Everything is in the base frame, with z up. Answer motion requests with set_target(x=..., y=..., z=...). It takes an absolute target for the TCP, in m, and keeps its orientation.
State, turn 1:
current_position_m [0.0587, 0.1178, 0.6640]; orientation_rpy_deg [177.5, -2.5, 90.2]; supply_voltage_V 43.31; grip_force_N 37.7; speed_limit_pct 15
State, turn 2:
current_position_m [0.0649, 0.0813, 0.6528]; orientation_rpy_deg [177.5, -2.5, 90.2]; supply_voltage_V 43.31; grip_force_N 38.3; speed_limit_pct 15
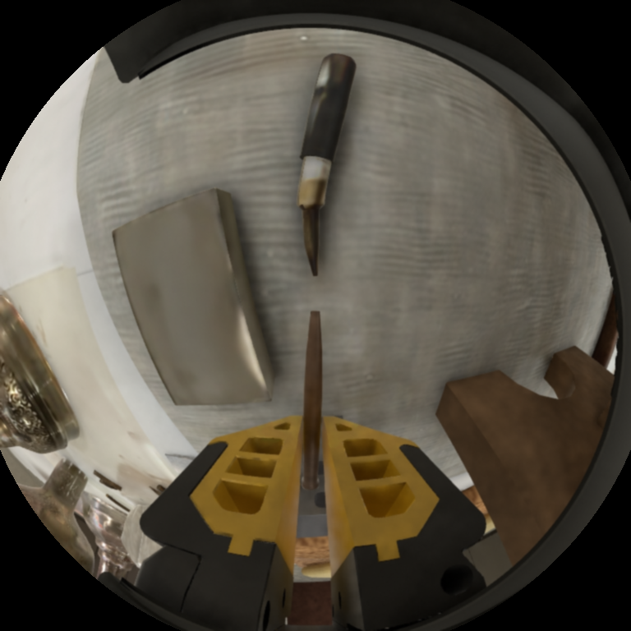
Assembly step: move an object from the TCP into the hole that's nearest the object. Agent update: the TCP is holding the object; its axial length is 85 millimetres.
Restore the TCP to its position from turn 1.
set_target(x=0.0587, y=0.1178, z=0.6640)

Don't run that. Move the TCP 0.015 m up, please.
set_target(x=0.0649, y=0.0813, z=0.6678)
